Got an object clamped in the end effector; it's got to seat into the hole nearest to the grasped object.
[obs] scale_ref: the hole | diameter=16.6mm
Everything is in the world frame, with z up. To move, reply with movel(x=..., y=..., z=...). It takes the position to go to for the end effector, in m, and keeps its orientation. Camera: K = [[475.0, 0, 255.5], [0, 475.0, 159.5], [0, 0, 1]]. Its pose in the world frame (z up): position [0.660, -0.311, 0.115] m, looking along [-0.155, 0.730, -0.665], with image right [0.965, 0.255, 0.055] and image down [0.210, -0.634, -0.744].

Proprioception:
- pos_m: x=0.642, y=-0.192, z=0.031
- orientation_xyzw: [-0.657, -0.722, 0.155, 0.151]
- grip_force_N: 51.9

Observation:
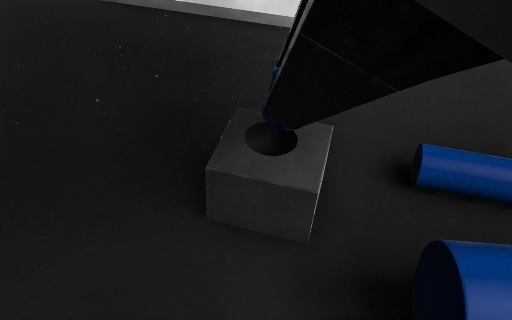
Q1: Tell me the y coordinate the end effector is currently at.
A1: -0.192
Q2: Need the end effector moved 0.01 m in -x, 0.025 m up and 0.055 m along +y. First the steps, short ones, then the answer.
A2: Now at x=0.642, y=-0.192, z=0.031
Move by x=-0.010, y=0.055, z=0.025
x: 0.642 - 0.010 = 0.632
y: -0.192 + 0.055 = -0.137
z: 0.031 + 0.025 = 0.056
So: movel(x=0.632, y=-0.137, z=0.056)
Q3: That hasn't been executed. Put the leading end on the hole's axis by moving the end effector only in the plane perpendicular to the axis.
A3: movel(x=0.640, y=-0.199, z=0.031)
